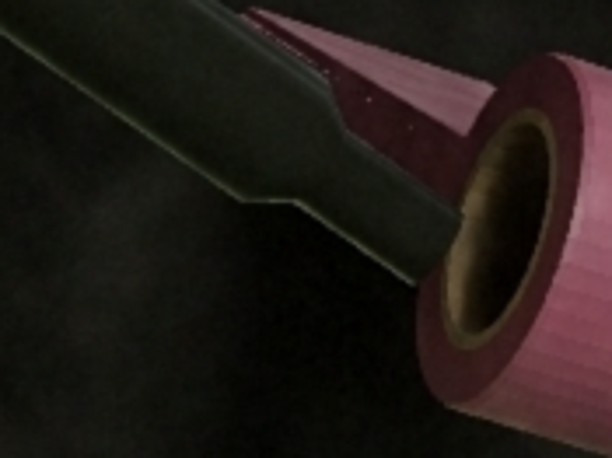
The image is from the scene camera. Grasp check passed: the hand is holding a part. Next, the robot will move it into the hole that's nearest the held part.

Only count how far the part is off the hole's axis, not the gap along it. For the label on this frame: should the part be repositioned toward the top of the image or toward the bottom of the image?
Top
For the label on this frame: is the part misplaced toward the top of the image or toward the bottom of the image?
Bottom
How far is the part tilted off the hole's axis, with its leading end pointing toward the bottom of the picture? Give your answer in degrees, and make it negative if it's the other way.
17
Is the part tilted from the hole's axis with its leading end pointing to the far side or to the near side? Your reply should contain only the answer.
Near side
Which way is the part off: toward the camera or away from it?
Away from the camera, 3.2 mm.
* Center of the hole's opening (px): (498, 228)
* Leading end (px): (437, 248)
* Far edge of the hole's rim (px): (459, 217)
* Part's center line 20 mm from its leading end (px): (200, 80)
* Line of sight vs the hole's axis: 68°
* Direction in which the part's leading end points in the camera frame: [0.80, 0.57, 0.19]
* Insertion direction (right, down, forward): [0.90, 0.30, 0.31]
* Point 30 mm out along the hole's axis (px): (91, 101)
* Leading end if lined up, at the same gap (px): (464, 218)
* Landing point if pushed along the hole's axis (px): (470, 258)
